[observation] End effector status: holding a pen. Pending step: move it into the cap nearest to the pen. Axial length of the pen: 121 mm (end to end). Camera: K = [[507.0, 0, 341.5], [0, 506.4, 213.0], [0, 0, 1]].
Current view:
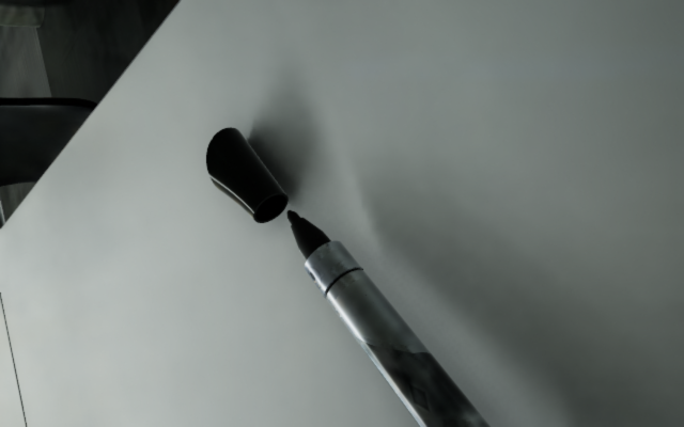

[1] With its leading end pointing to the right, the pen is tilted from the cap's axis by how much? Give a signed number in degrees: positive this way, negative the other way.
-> 1.4

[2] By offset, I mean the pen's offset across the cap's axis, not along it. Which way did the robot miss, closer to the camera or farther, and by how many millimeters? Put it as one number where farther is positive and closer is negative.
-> -9.2 mm

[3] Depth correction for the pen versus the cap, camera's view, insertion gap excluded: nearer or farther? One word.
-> farther

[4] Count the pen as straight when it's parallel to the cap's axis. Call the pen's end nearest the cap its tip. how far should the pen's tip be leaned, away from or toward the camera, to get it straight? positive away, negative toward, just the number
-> -3.6°

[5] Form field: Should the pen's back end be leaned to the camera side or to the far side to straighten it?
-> The back end should be leaned 3.6° to the far side.

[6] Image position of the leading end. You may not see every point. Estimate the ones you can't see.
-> [288, 211]

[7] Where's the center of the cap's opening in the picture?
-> [271, 208]

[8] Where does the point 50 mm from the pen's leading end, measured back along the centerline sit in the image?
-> [369, 316]

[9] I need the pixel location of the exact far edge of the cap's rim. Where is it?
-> [277, 215]

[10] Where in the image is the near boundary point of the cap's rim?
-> [264, 200]

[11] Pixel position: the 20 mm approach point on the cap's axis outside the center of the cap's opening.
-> [299, 244]

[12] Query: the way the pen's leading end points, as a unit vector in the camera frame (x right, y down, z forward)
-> [-0.56, -0.66, 0.51]

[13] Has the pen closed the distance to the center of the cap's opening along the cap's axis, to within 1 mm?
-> no

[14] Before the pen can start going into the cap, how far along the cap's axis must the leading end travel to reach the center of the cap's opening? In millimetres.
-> 11.4 mm

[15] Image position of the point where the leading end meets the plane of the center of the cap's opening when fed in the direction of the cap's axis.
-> [271, 190]
